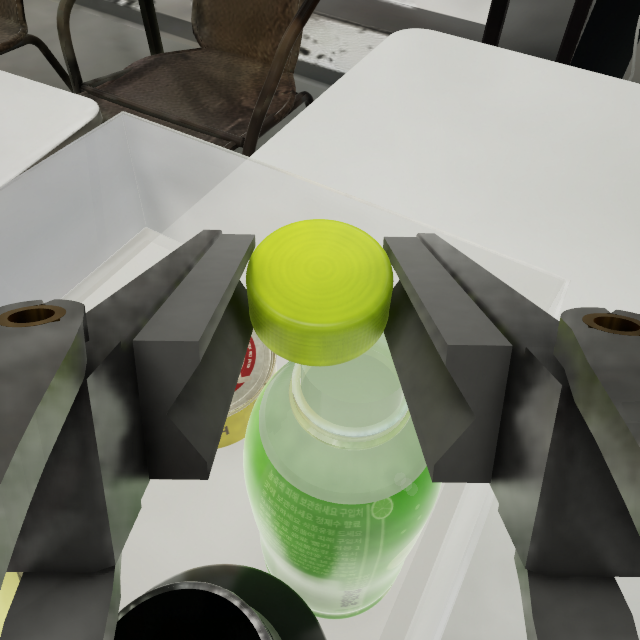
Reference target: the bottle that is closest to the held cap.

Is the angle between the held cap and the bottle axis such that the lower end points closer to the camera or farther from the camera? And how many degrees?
farther, 3°
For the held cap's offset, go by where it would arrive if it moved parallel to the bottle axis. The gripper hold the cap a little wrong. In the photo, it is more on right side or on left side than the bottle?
Left side
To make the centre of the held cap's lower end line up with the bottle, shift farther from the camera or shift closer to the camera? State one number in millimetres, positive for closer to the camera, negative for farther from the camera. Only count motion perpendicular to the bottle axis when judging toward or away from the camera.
4.4
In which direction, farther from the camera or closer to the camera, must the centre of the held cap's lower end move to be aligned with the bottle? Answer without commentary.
closer
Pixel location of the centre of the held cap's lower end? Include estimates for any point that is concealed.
(319, 306)
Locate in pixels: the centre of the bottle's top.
(355, 354)
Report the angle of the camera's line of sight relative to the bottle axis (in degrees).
35°
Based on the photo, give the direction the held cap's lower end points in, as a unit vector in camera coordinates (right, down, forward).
[-0.01, 0.57, 0.82]
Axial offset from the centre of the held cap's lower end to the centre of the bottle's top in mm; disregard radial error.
10.9 mm
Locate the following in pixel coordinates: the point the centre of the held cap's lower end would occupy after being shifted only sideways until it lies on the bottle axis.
(359, 325)
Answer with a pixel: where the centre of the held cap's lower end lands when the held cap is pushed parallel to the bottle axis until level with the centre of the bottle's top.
(318, 335)
